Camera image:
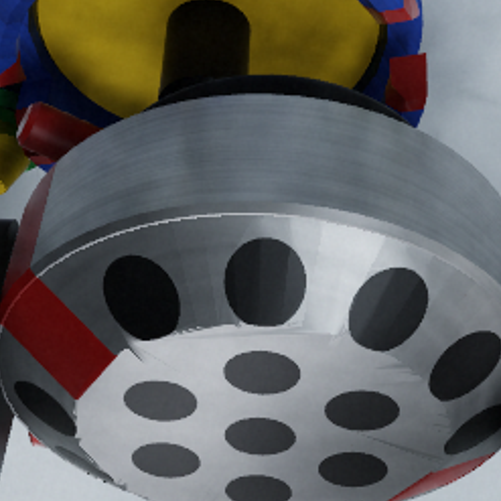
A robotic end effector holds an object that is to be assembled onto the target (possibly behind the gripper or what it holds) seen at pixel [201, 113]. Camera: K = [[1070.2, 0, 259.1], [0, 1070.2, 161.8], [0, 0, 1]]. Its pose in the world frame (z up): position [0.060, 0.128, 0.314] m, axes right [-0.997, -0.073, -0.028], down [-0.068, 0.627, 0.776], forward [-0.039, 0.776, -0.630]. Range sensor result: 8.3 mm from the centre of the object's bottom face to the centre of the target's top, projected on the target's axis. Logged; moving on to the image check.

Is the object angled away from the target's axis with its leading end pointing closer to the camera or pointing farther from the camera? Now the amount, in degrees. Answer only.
6 deg farther
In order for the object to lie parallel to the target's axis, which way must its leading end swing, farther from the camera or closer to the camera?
Closer
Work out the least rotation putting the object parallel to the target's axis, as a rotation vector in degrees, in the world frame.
[-6, -1, 0]
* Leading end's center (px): (272, 205)
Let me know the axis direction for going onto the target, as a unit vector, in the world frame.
[0.00, 0.00, -1.00]
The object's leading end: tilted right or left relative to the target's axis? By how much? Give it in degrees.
1 deg right
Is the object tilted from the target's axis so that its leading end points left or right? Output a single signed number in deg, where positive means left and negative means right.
-1
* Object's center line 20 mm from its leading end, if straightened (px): (268, 336)
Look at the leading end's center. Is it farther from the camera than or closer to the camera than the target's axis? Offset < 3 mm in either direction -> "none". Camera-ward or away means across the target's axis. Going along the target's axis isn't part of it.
Farther
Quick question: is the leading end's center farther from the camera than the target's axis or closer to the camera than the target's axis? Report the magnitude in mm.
9 mm farther
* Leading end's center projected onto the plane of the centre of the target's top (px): (273, 158)
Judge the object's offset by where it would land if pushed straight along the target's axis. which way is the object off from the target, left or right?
right
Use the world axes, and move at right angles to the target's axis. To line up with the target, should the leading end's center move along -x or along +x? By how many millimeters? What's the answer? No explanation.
10 mm +x
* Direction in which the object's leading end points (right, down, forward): [0.05, -0.71, 0.71]
